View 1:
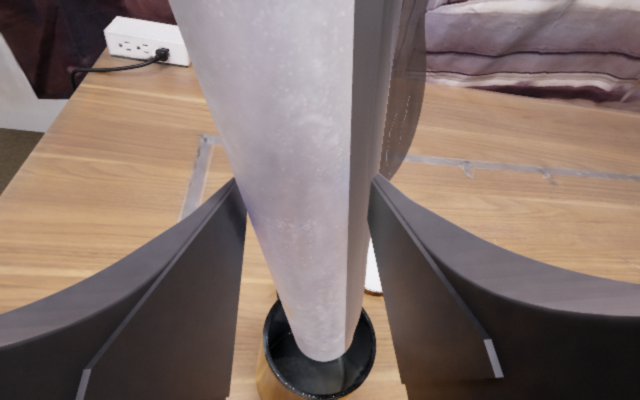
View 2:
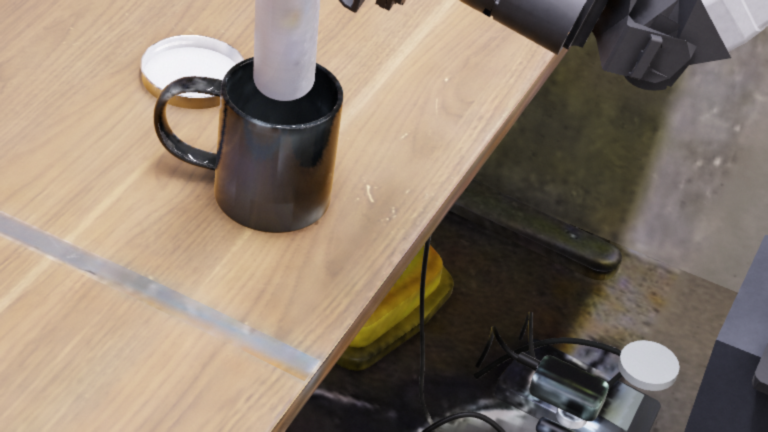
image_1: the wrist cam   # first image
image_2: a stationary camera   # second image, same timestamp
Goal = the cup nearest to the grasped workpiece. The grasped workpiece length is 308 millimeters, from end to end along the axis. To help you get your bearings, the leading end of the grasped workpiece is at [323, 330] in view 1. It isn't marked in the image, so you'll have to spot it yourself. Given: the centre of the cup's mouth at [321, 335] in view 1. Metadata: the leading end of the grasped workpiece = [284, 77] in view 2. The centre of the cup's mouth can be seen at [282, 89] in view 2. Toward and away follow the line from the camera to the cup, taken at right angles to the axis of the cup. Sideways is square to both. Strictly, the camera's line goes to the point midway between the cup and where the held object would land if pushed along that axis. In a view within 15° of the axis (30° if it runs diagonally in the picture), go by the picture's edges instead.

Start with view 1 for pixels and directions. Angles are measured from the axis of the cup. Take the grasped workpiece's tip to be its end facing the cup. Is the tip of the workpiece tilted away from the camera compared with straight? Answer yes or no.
yes
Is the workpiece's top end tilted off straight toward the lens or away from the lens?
Toward the lens, 10.6 degrees.
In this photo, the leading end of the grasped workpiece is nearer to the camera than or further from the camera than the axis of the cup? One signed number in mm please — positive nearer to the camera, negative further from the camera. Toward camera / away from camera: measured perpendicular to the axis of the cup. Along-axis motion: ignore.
0
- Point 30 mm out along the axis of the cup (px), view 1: [328, 319]
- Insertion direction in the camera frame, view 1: [-0.19, 0.65, 0.74]
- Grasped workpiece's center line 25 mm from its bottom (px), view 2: [285, 55]
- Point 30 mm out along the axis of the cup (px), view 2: [285, 56]
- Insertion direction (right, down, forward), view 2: [-0.12, 0.75, 0.65]
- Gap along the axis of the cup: 11 mm
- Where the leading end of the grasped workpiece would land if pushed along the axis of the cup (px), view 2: [282, 89]
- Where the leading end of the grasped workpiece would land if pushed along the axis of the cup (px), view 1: [321, 335]
